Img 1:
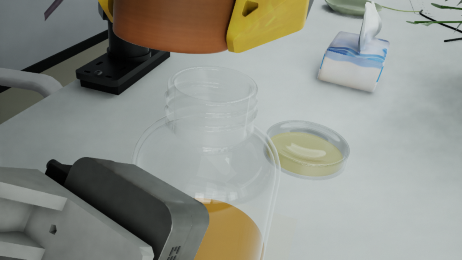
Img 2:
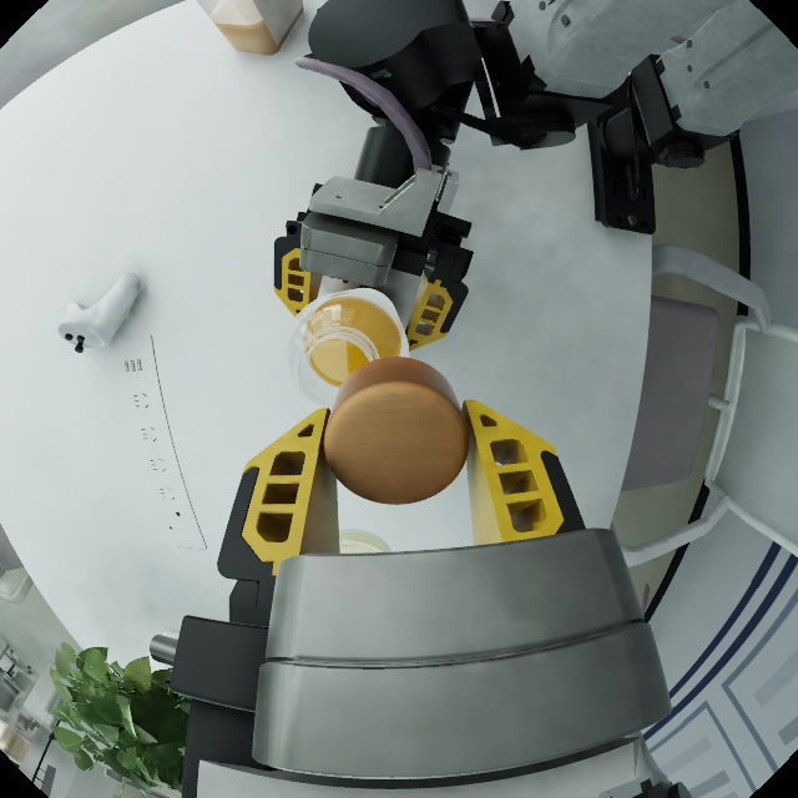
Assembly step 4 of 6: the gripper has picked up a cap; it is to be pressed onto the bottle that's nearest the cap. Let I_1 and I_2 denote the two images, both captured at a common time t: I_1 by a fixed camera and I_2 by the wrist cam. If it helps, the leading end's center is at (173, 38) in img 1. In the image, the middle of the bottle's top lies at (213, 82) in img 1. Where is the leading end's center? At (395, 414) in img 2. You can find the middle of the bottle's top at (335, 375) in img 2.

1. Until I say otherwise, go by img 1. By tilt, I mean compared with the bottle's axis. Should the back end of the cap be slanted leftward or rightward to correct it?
It should be slanted leftward.

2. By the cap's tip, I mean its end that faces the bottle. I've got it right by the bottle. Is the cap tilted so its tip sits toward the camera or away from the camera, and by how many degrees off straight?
Tip toward the camera, 7°

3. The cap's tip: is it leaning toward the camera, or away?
toward

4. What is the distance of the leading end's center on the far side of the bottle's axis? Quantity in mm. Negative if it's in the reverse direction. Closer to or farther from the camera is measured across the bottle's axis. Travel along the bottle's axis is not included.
+22.2

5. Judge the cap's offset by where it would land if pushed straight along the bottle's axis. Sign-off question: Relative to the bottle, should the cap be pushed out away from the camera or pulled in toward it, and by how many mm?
In toward the camera, 22.2 mm
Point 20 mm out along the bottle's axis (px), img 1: (217, 32)
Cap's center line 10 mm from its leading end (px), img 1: (175, 14)
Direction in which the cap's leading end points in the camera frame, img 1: [-0.16, 0.90, 0.40]
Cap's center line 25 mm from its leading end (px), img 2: (396, 450)
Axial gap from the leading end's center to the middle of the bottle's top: 8.8 mm
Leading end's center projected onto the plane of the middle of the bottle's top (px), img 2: (395, 407)
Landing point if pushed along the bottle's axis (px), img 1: (172, 58)

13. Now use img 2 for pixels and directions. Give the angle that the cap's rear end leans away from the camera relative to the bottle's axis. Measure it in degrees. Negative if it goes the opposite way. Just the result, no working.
+8

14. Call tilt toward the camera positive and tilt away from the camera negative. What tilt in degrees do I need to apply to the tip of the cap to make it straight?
-8°
